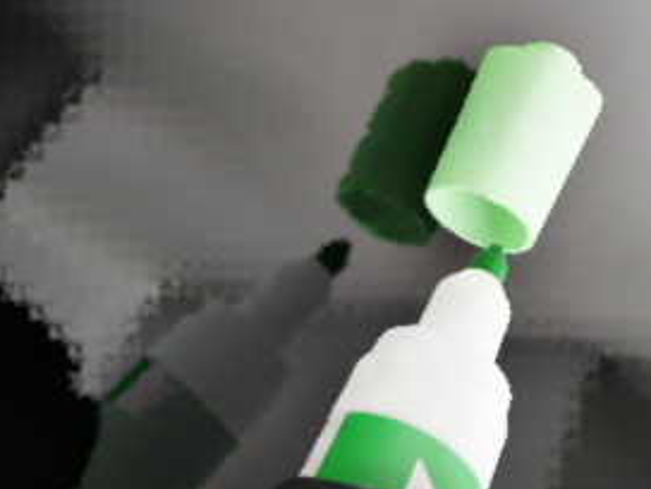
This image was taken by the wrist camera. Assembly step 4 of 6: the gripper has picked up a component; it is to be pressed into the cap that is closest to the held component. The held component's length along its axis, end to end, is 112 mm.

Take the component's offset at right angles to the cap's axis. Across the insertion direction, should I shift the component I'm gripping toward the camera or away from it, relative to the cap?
I should shift it away from the camera.

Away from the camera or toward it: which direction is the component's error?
Toward the camera.

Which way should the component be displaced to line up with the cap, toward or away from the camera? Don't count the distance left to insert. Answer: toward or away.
away

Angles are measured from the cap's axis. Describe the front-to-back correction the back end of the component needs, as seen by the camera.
Leaning away from the camera

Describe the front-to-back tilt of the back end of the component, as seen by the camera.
Leaning toward the camera

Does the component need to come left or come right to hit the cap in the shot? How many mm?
Left, 4 mm

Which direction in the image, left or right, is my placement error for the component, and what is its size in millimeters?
Right, 4 mm

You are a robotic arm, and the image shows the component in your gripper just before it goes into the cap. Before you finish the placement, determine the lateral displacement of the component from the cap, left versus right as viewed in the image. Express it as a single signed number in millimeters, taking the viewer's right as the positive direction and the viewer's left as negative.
+4 mm
